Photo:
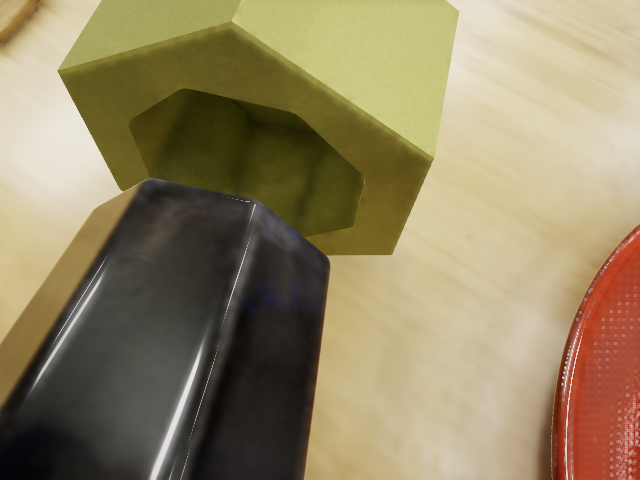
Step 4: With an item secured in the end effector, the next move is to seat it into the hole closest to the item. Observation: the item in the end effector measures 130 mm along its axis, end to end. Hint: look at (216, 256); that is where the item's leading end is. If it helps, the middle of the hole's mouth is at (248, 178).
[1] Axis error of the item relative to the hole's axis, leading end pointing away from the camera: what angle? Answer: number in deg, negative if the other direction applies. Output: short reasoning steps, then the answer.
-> If it were straight, the item would be seen about 69° from end-on
It's seen about 62° from end-on
Its back end leans 69 - 62 = 7° closer to the camera, so its leading end points farther from the camera
So: 7

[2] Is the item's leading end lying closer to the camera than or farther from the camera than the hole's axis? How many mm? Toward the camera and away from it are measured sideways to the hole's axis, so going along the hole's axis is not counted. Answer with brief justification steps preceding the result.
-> Leading end at (216, 256), hole at (248, 178)
Gap along the axis ≈ 25.0 mm
Pushed straight in, it lands at (249, 165)
Its miss has a component of 12.1 px closer to the camera
Scale that way ≈ 2.1 px/mm
Offset = 12.1 / 2.1 = 5.8 mm
So: closer, 5.8 mm

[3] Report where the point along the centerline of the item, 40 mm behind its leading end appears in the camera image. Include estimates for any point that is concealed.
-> (148, 443)

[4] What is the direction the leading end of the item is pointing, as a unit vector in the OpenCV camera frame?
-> [0.20, -0.81, 0.55]

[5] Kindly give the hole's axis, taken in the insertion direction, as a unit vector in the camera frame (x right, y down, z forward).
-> [0.23, -0.86, 0.45]

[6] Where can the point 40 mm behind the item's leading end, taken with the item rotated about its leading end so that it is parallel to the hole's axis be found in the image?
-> (147, 445)

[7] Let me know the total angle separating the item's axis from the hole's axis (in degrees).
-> 7°
